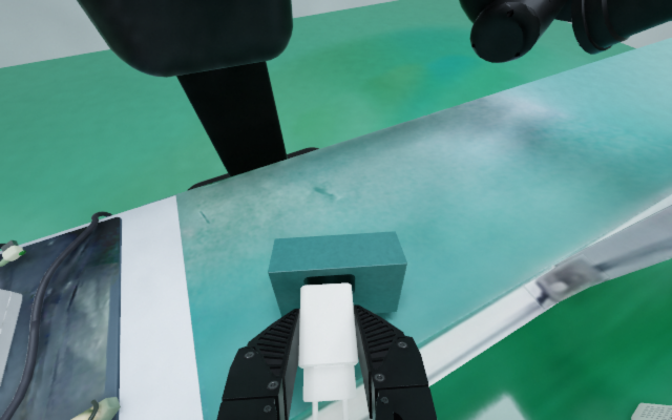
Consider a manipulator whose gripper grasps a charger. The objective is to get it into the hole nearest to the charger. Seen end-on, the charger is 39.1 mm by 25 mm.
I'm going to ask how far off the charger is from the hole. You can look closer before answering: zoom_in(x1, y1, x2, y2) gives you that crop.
zoom_in(170, 180, 410, 420)
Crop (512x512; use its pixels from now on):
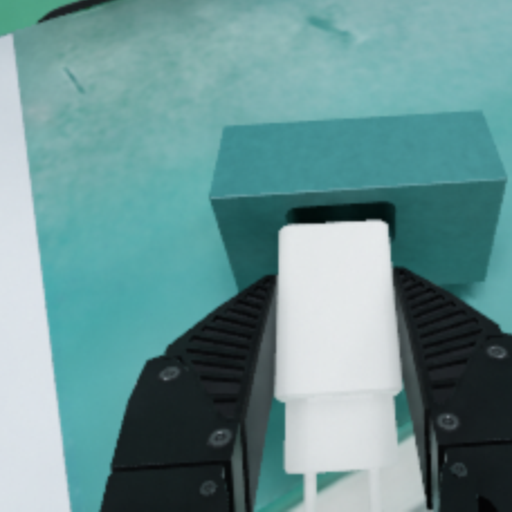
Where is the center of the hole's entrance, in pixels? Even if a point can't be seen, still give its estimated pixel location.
(342, 226)
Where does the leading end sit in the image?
(334, 232)
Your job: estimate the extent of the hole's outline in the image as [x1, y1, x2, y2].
[284, 200, 396, 251]
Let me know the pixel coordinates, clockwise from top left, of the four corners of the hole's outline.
(284, 208), (396, 200), (395, 244), (292, 251)
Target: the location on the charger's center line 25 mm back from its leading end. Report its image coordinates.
(336, 304)
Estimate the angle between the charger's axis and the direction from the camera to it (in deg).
72.5
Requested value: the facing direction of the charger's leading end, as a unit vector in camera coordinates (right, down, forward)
[-0.06, -0.81, 0.58]
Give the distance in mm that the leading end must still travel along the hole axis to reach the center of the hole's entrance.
4.3 mm
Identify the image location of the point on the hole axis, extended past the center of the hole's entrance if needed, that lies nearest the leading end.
(342, 236)
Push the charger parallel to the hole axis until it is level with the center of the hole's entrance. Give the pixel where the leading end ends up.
(333, 222)
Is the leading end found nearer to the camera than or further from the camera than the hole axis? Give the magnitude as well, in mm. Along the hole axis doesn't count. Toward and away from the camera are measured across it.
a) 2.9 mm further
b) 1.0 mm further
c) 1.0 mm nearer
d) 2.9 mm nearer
d
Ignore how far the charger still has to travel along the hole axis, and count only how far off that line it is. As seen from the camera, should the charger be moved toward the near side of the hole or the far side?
far
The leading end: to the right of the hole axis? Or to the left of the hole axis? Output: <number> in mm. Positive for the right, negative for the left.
-3.1
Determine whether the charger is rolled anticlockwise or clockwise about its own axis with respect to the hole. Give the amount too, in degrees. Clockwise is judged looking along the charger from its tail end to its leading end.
1.2 deg clockwise
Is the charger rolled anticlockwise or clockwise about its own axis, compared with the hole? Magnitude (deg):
1.2 deg clockwise
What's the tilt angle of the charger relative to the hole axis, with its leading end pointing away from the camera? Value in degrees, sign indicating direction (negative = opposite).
-18.0
